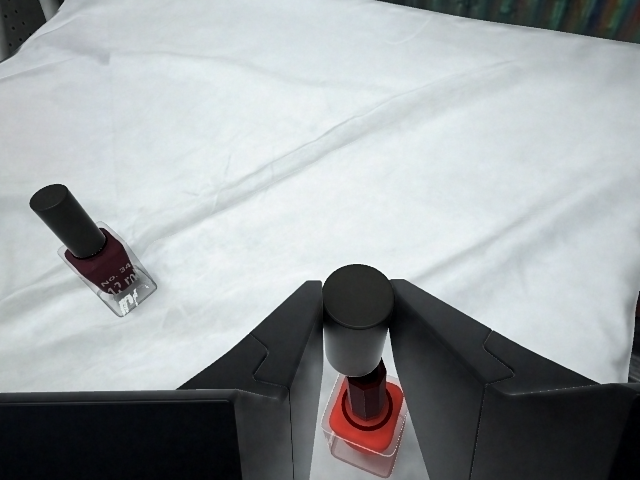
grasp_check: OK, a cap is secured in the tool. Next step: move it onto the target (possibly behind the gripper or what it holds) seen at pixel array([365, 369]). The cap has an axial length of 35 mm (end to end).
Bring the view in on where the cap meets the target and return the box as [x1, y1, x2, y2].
[280, 260, 480, 460]
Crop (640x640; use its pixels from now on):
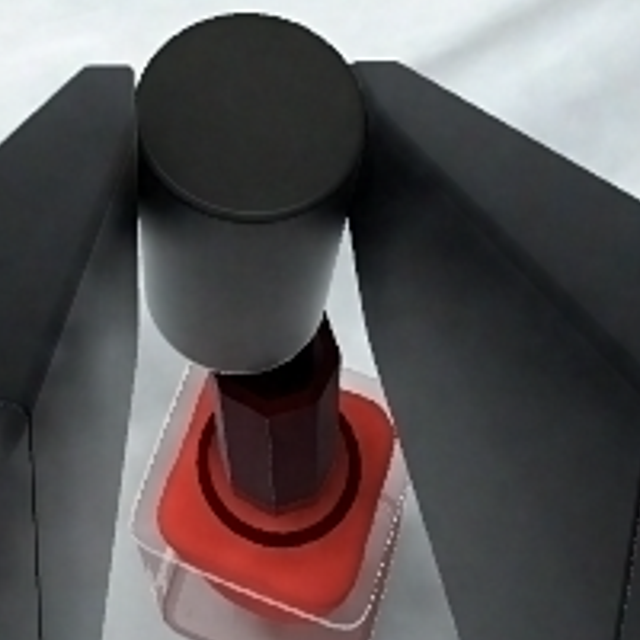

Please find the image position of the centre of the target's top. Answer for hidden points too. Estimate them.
(272, 349)

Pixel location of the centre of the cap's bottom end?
(235, 283)

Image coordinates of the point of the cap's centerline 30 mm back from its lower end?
(247, 138)

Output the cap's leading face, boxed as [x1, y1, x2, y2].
[144, 199, 326, 375]

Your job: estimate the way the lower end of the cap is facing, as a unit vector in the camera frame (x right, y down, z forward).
[0.04, 0.57, 0.82]

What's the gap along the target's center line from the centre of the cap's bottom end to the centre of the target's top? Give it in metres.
0.006 m

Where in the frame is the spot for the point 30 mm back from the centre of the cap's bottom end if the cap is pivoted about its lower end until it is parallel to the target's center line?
(219, 112)

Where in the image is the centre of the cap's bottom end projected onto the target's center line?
(271, 322)

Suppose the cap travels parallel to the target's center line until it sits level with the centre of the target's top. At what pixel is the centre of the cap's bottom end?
(237, 311)

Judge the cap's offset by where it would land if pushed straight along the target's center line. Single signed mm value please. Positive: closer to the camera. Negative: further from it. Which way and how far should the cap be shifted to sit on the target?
4

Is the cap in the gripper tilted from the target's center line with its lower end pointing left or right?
left

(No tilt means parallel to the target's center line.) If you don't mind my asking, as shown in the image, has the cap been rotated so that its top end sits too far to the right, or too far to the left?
Its top end sits 4° too far to the right.

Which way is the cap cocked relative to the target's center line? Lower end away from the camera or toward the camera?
away

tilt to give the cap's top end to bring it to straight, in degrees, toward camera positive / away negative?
-4°

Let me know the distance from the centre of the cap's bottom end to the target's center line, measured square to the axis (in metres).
0.005 m
